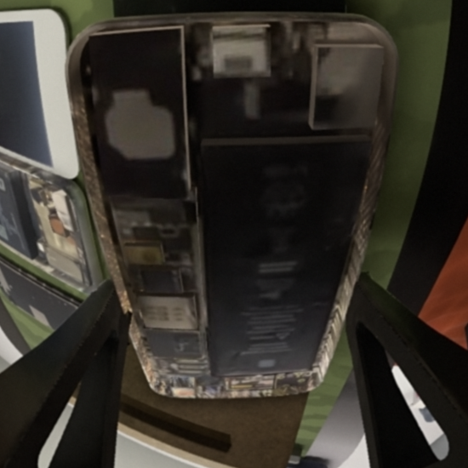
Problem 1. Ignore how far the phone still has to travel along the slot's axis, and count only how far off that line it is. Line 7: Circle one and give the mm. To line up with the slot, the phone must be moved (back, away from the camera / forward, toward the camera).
Forward, toward the camera, 2 mm
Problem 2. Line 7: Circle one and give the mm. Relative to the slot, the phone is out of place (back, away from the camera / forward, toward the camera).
Back, away from the camera, 2 mm
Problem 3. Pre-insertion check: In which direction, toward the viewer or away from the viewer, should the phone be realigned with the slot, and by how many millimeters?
Toward the viewer, 2 mm
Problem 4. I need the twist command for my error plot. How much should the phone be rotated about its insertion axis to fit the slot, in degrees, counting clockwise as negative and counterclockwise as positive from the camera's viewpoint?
-21°
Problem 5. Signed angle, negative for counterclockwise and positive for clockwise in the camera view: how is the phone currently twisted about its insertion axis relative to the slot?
-21°
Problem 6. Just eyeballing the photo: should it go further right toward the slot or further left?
It should go further left.
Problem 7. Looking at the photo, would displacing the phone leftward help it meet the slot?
Yes
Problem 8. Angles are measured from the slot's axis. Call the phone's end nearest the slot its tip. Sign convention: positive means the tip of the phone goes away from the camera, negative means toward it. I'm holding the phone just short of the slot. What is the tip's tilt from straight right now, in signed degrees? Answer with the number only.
2
